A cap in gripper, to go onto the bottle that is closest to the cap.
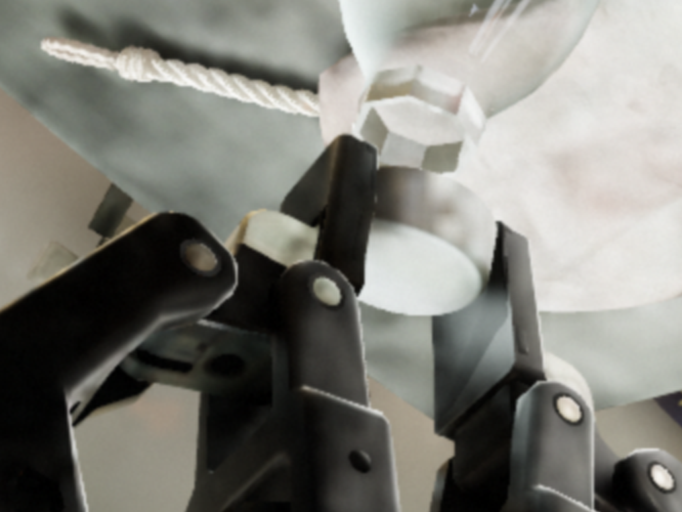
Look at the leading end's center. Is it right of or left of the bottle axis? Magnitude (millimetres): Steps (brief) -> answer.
Leading end at (414, 218), bottle at (413, 140)
Gap along the axis ≈ 18.9 mm
Pushed straight on, it lands at (438, 140)
Its miss has a component of 24.3 px right
Scale that way ≈ 5.29 px/mm
Offset = 24.3 / 5.29 = 4.6 mm
Answer: Right, 4.6 mm

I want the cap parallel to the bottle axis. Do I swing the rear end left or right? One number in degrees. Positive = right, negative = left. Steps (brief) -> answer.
Leading end at (414, 218)
10 mm back along its center line: (403, 264)
If it were straight, that would be at (399, 263)
The difference has a component of 3.6 px right
At about 5.86 px/mm, that's 3.6 / 5.86 = 0.6 mm
Its rear end leans asin(0.6 / 10) = 3° that way, so its leading end points left
Answer: -3

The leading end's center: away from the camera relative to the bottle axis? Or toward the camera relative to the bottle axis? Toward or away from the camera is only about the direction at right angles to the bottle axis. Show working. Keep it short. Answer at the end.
Leading end at (414, 218), bottle at (413, 140)
Gap along the axis ≈ 18.9 mm
Pushed straight on, it lands at (438, 140)
Its miss has a component of 7.7 px toward the camera
Scale that way ≈ 3.36 px/mm
Offset = 7.7 / 3.36 = 2.3 mm
Answer: Toward
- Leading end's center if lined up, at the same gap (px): (387, 217)
